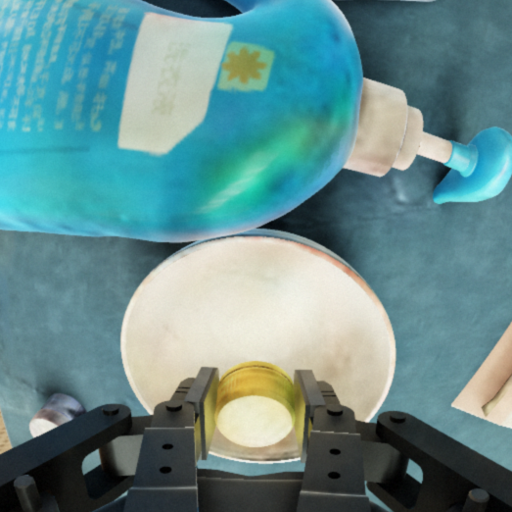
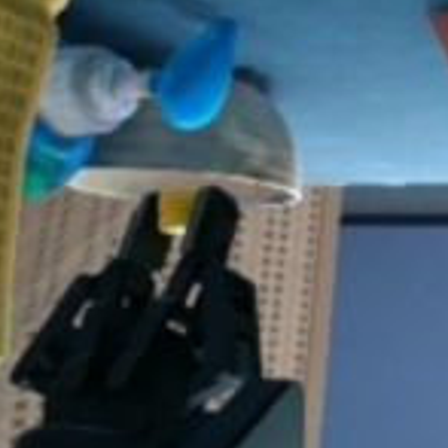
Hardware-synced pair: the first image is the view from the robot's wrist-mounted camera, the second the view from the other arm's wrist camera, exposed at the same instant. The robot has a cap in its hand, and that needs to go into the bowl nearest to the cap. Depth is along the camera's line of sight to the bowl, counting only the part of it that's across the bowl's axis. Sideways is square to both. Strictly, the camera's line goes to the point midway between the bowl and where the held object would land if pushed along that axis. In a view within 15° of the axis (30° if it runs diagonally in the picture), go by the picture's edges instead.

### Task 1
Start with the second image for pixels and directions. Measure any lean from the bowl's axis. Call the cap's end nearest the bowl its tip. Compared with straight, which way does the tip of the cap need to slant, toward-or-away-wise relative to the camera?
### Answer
Toward the camera
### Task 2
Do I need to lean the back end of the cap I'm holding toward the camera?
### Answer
No.
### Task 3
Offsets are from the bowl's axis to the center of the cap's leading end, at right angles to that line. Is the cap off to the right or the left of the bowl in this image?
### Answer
The right
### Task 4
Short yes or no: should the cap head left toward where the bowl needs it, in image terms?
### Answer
Yes
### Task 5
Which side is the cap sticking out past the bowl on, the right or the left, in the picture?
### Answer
right
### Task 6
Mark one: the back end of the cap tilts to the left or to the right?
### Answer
right
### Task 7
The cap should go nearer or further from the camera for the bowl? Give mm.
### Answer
Nearer, 4.6 mm.
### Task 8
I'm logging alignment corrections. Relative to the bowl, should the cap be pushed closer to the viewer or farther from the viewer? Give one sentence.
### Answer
It should be pushed closer to the viewer.
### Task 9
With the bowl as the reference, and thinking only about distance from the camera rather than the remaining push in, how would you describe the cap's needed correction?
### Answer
Closer to the camera
